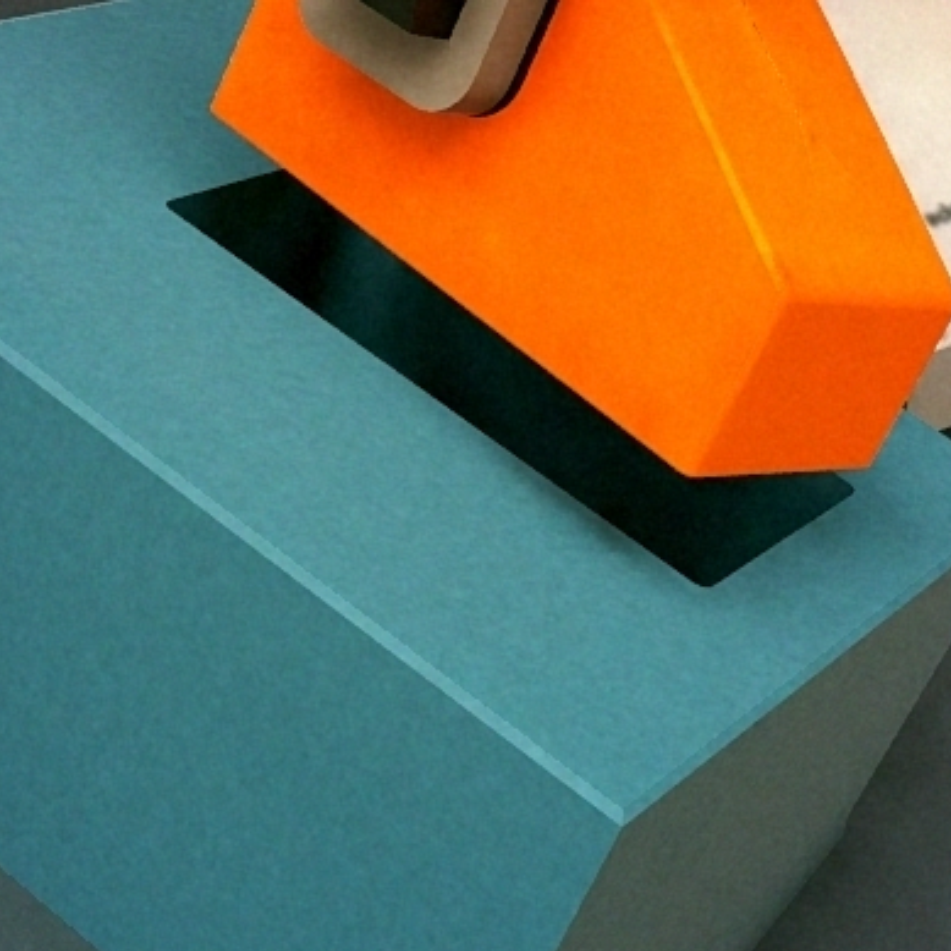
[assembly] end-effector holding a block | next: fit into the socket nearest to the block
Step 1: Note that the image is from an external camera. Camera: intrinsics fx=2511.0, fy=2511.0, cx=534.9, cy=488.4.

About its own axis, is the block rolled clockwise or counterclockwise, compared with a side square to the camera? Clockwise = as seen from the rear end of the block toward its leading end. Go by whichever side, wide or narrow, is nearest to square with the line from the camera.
clockwise
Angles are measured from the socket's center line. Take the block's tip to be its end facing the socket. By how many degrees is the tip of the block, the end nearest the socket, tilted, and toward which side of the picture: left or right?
2° to the left
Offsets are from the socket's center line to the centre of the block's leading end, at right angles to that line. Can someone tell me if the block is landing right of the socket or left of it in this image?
It's landing left of it.
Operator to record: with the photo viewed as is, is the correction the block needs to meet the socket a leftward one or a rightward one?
Rightward
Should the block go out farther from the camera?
Yes
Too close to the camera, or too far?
Too close.
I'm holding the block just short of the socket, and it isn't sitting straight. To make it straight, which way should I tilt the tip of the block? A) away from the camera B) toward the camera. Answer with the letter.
A
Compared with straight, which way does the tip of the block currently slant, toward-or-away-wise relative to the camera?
Toward the camera
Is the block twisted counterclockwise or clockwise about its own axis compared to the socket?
clockwise
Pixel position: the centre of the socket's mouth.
[514, 348]
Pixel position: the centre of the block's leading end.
[533, 288]
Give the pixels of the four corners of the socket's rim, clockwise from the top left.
[160, 203], [356, 147], [858, 489], [706, 591]
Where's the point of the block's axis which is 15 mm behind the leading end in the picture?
[604, 145]
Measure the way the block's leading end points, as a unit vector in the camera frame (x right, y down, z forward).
[-0.43, 0.83, 0.35]
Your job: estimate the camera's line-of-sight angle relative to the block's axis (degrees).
74
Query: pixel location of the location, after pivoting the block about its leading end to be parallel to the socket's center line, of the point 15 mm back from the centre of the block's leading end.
[595, 150]
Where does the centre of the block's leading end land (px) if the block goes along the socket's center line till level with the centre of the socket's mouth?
[494, 375]
